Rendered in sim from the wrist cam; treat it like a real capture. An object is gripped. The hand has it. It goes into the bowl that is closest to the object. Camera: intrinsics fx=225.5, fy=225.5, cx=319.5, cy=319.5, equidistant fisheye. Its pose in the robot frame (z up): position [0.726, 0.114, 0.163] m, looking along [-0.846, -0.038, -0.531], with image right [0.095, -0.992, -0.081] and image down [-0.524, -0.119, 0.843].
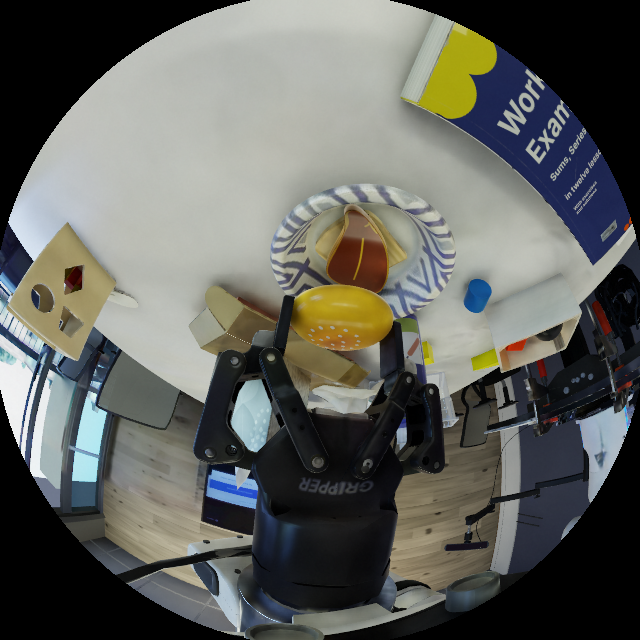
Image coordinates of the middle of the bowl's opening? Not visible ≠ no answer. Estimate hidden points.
(363, 275)

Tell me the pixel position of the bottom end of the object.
(341, 314)

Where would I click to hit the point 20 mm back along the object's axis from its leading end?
(339, 340)

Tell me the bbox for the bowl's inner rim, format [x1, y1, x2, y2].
[282, 202, 443, 319]

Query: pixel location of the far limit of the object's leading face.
(343, 335)

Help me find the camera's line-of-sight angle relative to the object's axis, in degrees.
59.5°

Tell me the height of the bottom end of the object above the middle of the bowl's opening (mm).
37.0 mm

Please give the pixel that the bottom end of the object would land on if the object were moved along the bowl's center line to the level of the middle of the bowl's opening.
(342, 275)

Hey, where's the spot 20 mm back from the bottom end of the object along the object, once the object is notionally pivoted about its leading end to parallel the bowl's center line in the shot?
(340, 339)

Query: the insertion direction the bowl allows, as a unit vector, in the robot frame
[0.00, 0.00, -1.00]

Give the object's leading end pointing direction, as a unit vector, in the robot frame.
[0.06, -0.02, -1.00]

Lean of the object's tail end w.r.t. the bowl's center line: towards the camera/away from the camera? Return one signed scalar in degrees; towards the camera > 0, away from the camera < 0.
-3.4

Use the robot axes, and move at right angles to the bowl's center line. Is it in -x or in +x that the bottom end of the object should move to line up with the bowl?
+x

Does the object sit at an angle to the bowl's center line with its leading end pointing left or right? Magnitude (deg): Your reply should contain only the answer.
right, 1.9°

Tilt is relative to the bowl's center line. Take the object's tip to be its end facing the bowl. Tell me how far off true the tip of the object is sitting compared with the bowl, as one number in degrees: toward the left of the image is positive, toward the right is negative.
-1.9°

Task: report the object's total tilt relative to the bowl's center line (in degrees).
3.8°
